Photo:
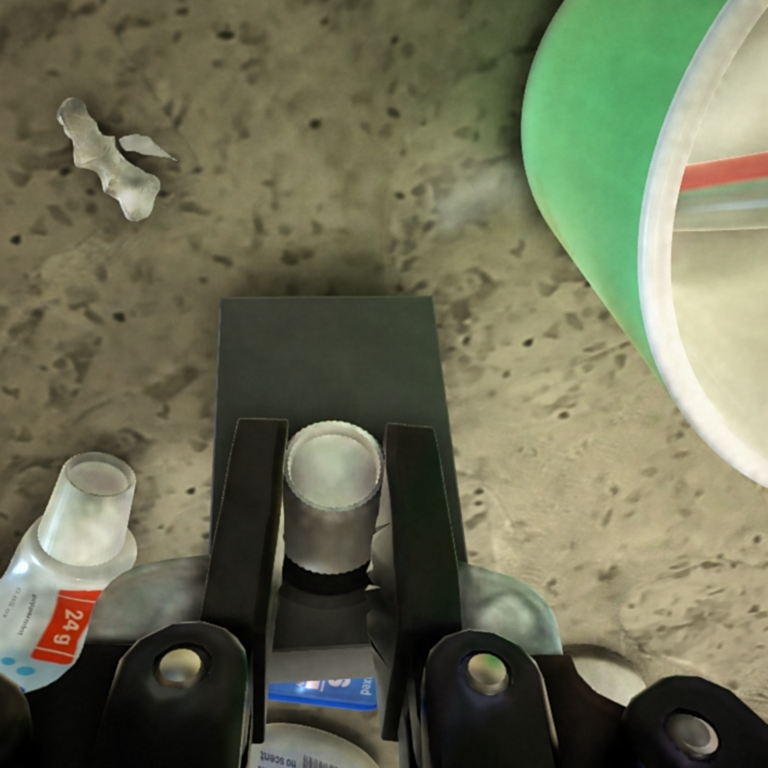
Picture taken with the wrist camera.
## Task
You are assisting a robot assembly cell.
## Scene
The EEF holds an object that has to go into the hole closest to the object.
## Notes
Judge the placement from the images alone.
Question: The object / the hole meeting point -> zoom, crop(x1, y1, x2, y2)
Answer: crop(190, 400, 450, 660)
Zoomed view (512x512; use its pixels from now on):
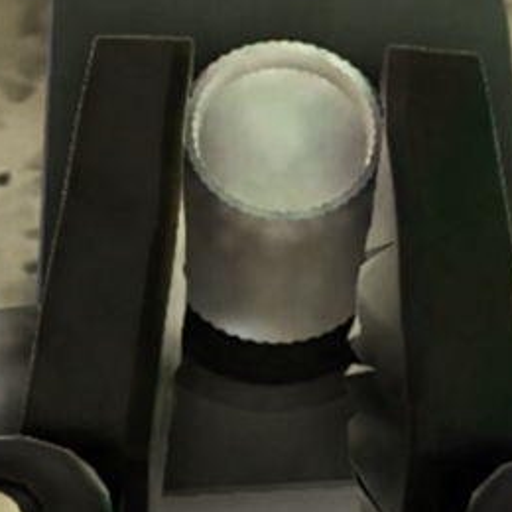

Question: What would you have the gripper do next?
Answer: Swing the object's tail end 4 deg closer to the camera, pivoting on its leading end. Then guide it straight in.

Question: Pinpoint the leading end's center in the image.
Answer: (276, 242)

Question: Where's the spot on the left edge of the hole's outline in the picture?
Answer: (145, 253)

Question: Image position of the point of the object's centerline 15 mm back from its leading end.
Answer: (284, 146)

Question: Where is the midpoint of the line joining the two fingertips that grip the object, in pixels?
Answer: (282, 145)

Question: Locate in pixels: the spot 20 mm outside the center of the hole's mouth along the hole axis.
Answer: (280, 152)

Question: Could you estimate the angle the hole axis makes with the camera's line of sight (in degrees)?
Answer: 21 deg

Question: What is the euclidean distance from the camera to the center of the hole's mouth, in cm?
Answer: 12.6 cm

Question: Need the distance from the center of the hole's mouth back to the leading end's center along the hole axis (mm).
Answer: 3.1 mm

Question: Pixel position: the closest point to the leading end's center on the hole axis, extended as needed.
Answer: (274, 245)

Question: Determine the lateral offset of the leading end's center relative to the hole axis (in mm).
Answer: 0.3 mm
